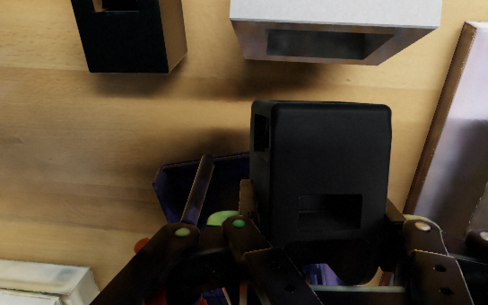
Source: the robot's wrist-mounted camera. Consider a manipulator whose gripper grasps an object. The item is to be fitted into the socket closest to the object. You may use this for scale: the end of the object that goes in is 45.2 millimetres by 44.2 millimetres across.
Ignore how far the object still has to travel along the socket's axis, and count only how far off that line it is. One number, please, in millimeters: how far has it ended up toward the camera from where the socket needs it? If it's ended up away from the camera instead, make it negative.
+7 mm

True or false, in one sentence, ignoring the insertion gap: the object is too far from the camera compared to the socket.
False, it is not too far from the camera.

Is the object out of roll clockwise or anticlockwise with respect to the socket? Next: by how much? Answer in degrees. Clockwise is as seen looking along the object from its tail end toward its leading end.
13° clockwise

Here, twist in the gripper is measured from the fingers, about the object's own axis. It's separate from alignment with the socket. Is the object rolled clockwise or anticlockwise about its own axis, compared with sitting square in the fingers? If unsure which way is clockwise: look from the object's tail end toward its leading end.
Clockwise

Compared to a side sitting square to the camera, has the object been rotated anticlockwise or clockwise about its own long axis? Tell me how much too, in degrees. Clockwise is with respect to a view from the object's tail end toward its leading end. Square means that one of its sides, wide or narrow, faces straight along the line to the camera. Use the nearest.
20° clockwise

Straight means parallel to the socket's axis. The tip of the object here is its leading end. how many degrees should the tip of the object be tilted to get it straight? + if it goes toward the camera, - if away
-6°

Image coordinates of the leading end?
(314, 101)

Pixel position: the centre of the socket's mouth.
(320, 46)

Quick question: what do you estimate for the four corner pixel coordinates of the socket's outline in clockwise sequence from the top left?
(264, 28), (395, 34), (363, 59), (266, 55)

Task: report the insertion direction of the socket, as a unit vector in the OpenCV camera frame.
[0.07, -1.00, -0.05]

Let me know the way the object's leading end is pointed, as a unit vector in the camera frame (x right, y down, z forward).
[0.02, -0.99, -0.16]

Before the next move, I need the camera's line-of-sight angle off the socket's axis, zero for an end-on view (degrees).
77

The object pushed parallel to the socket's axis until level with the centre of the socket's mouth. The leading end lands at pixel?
(318, 42)

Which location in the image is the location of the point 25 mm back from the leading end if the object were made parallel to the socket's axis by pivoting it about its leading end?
(309, 162)

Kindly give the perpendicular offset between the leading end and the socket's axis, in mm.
7
